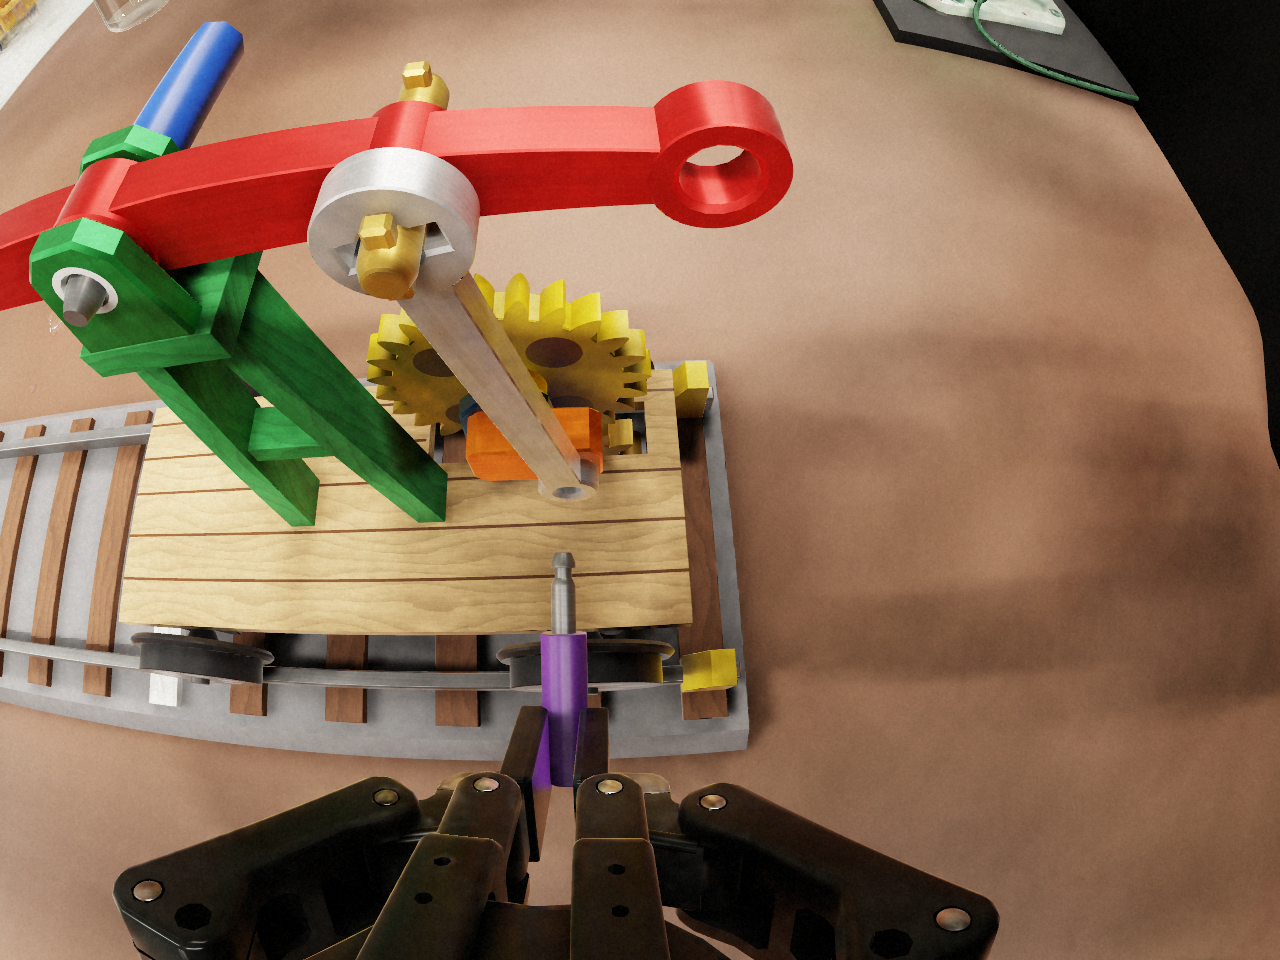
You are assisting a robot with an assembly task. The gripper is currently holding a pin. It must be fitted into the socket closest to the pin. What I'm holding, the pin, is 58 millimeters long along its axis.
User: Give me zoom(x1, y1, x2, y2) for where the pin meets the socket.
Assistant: zoom(420, 410, 700, 690)
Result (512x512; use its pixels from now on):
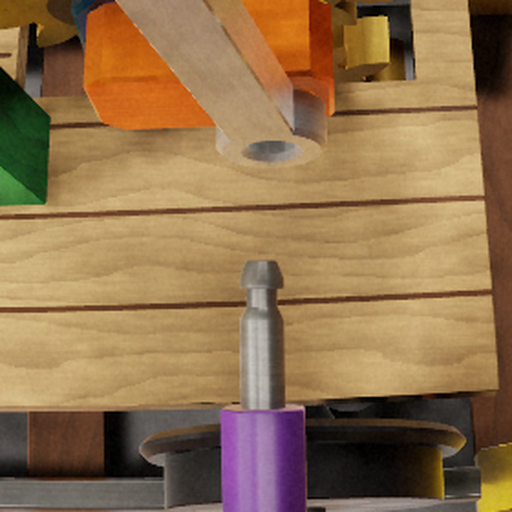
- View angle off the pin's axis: 89°
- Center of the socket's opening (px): (271, 151)
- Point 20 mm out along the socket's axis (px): (275, 296)
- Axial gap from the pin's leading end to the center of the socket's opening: 14.2 mm
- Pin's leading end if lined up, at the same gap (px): (274, 253)
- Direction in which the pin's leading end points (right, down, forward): [-0.01, -0.99, 0.13]
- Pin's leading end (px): (261, 260)
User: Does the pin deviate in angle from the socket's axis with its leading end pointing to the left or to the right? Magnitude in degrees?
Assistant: 1° right
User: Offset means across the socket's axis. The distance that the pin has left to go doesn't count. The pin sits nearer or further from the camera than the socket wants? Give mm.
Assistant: Further, 3.5 mm.
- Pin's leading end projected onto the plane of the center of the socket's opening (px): (259, 159)
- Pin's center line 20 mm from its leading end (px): (263, 409)
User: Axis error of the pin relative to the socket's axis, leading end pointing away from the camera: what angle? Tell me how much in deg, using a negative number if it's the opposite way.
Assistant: -13
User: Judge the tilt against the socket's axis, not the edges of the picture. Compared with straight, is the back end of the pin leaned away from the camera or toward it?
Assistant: Away from the camera
